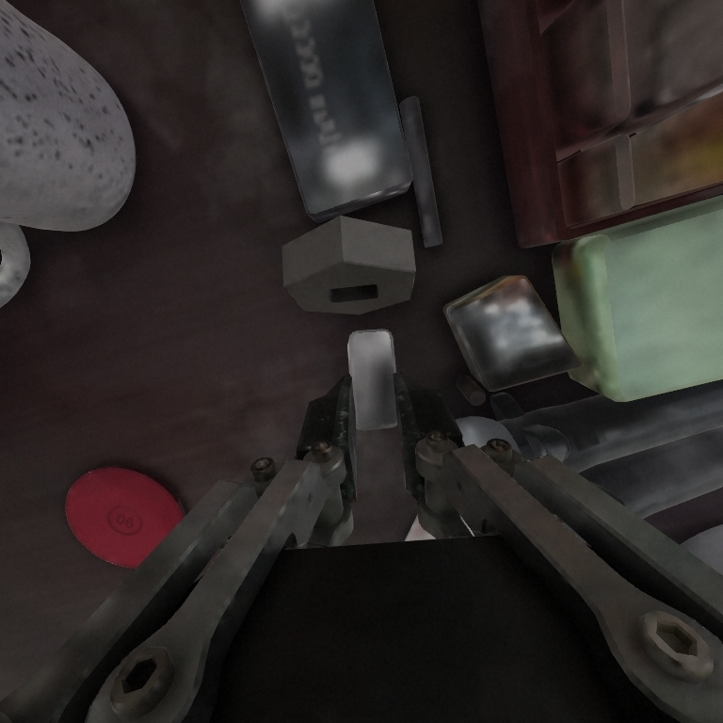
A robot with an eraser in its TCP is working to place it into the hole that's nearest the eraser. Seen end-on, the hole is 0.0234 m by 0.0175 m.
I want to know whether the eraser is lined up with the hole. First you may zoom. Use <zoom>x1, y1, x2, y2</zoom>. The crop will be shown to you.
<zoom>250, 230, 470, 450</zoom>
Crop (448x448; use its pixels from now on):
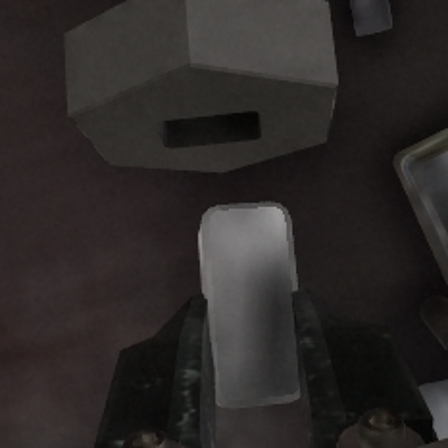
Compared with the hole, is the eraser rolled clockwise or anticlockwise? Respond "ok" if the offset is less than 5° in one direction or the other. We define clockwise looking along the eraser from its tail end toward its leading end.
Clockwise
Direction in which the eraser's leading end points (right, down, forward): [-0.08, -0.98, 0.18]
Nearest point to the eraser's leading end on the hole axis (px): [216, 216]
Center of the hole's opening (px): [209, 131]
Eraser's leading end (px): [242, 209]
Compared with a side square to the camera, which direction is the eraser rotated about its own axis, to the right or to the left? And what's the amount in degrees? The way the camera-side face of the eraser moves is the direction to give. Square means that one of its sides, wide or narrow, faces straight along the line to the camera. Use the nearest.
Right, 8°
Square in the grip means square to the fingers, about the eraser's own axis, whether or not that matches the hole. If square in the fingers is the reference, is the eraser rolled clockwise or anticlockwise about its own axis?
Clockwise
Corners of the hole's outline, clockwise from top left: [152, 122], [259, 110], [261, 139], [166, 149]
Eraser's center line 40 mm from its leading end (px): [258, 395]
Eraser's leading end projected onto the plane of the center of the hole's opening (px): [234, 122]
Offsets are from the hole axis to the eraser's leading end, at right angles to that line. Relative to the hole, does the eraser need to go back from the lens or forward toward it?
Back from the lens, 4.1 mm.
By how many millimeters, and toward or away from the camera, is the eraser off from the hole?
4.1 mm toward the camera.
